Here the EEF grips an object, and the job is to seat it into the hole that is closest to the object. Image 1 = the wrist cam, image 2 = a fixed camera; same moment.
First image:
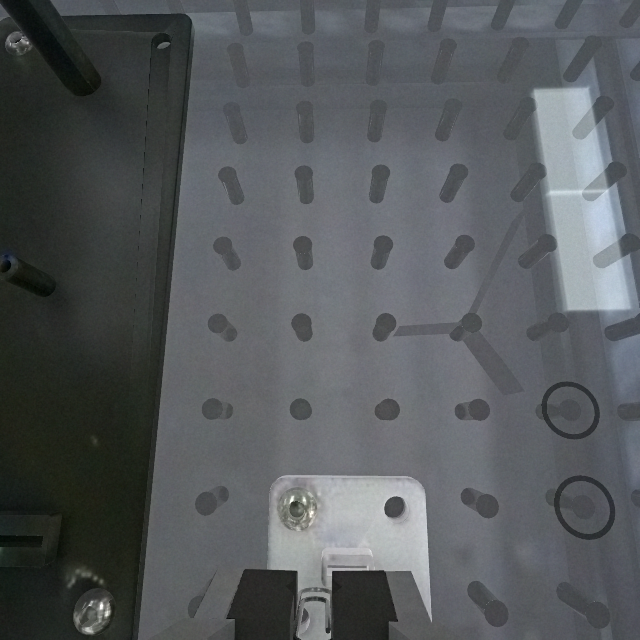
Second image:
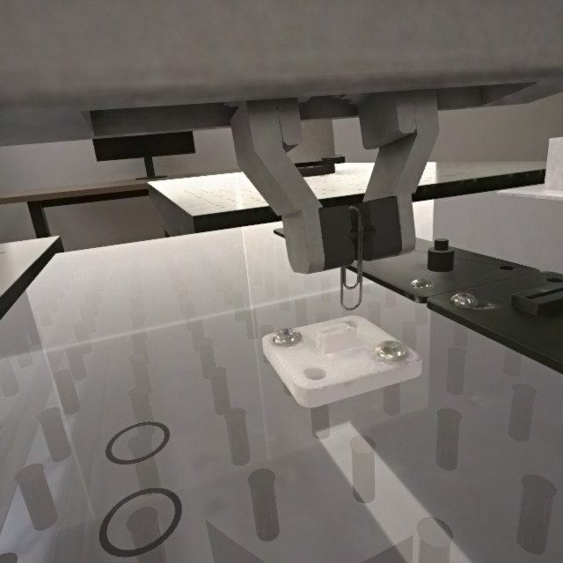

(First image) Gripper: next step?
Swing the object's back end 6 degrees farther from the camera, pivoting on its leading end. Shift the object 7.3 mm right and 2.5 mm closer to the camera. Then guide it straight in.
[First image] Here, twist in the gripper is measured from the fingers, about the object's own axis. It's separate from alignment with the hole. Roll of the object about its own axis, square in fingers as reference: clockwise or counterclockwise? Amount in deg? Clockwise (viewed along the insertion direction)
0 degrees
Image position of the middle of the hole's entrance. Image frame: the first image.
(347, 571)
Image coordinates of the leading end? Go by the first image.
(316, 589)
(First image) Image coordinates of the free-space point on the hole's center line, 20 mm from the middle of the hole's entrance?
(351, 605)
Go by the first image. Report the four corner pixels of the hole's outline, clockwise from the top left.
(327, 565), (368, 565), (369, 576), (327, 576)
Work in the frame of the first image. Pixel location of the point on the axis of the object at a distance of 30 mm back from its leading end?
(312, 635)
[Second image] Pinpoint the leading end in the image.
(351, 310)
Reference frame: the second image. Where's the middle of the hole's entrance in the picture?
(335, 329)
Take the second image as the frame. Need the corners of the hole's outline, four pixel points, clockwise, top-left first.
(319, 331), (347, 324), (350, 327), (323, 333)
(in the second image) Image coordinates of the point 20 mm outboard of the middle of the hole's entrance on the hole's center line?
(332, 269)
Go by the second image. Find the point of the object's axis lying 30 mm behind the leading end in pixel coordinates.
(352, 221)
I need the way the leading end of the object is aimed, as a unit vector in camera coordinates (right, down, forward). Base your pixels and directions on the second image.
[0.06, 0.91, 0.41]
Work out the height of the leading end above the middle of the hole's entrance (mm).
4.0 mm
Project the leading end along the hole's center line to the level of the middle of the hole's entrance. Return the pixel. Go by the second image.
(351, 321)
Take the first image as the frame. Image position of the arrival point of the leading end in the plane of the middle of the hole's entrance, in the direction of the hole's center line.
(316, 582)
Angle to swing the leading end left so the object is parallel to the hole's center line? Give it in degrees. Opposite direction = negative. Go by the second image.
-2
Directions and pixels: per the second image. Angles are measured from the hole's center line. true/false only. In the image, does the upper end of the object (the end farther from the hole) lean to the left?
false
